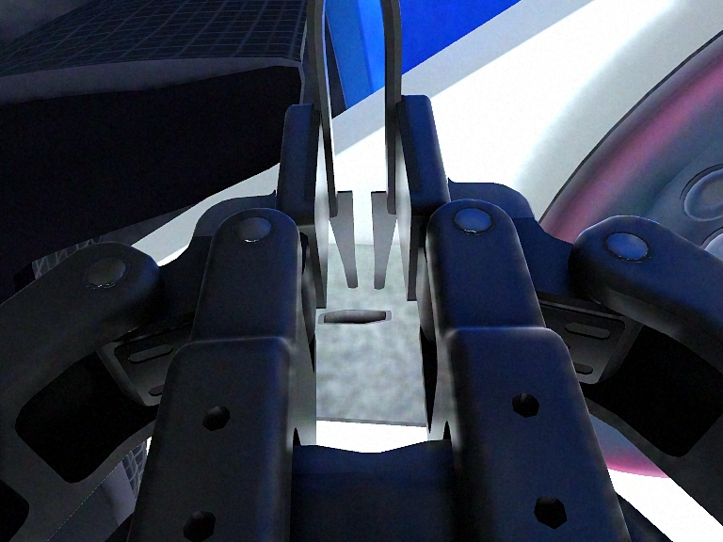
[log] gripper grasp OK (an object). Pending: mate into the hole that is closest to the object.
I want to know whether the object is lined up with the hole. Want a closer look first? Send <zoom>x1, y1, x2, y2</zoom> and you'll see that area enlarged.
<zoom>200, 90, 520, 410</zoom>
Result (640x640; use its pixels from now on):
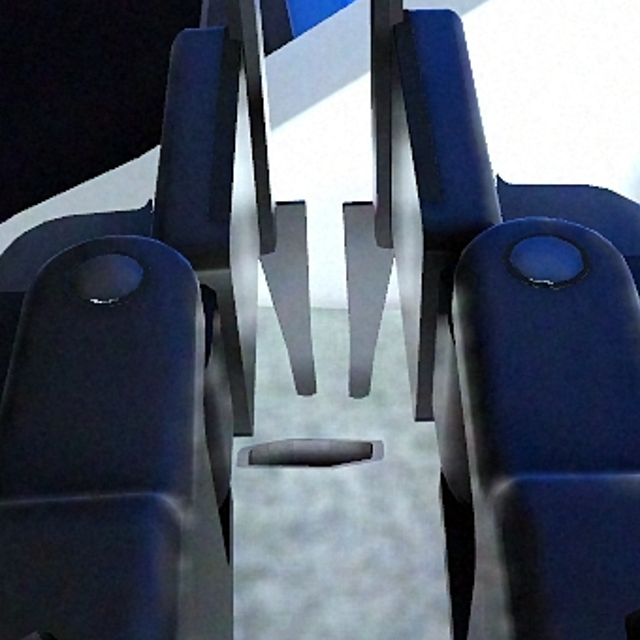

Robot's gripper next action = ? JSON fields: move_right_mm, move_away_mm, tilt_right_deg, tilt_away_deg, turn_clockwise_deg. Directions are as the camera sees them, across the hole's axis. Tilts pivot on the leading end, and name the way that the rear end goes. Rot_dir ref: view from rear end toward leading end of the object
{"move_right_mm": -3.3, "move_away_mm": 3.9, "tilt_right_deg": 0, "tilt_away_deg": -1, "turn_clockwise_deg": 0}
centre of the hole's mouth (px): (310, 453)
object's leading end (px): (333, 395)
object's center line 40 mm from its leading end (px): (319, 99)
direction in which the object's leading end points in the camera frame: [0.04, 0.78, 0.62]
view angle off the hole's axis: 46 degrees
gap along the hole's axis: 13.8 mm
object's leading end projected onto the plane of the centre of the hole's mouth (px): (335, 472)
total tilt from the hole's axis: 1 degree
